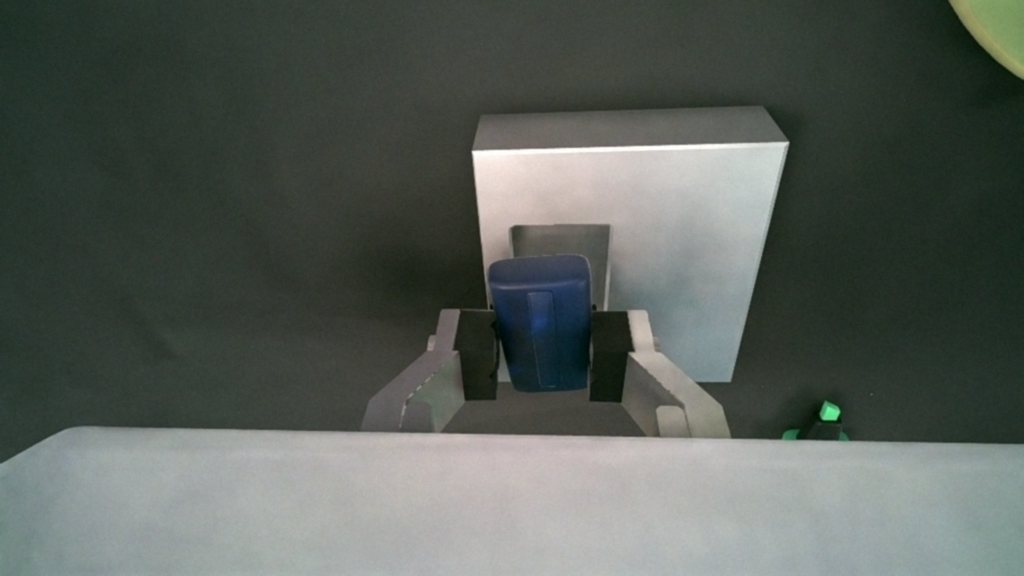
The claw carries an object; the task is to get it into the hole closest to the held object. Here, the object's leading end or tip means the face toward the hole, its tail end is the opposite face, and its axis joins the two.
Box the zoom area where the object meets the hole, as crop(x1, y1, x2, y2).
crop(420, 140, 650, 370)
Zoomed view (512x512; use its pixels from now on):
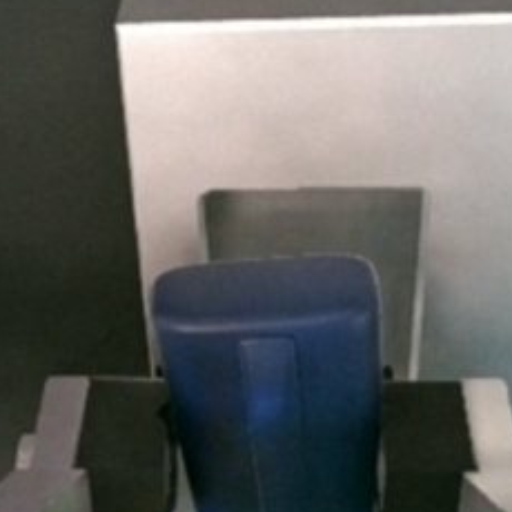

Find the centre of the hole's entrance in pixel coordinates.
(313, 327)

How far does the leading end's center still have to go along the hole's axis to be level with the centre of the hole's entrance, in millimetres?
5.4 mm

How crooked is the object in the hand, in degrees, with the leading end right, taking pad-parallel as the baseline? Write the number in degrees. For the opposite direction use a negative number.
1

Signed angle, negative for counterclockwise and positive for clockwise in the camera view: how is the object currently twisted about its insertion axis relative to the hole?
-4°

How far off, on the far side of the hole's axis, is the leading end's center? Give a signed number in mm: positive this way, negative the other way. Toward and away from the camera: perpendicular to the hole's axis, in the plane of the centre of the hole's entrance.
4.0

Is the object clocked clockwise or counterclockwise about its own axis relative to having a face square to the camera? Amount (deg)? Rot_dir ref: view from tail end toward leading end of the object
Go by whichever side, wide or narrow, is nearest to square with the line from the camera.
Counterclockwise, 6°

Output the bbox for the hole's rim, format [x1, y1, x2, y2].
[195, 185, 431, 447]

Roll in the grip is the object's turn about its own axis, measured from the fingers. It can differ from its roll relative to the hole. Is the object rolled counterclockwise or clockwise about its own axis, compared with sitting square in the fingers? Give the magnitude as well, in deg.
Counterclockwise, 6°

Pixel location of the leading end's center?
(276, 380)

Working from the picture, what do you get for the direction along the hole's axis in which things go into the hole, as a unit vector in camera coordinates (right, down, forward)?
[0.05, -0.62, 0.79]

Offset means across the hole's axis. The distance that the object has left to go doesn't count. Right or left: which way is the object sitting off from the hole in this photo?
left

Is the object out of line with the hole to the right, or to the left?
left

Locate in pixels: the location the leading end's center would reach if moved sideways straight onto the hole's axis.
(314, 354)

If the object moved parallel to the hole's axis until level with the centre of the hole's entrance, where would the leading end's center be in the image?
(277, 352)

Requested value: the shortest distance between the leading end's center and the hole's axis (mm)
6.0 mm
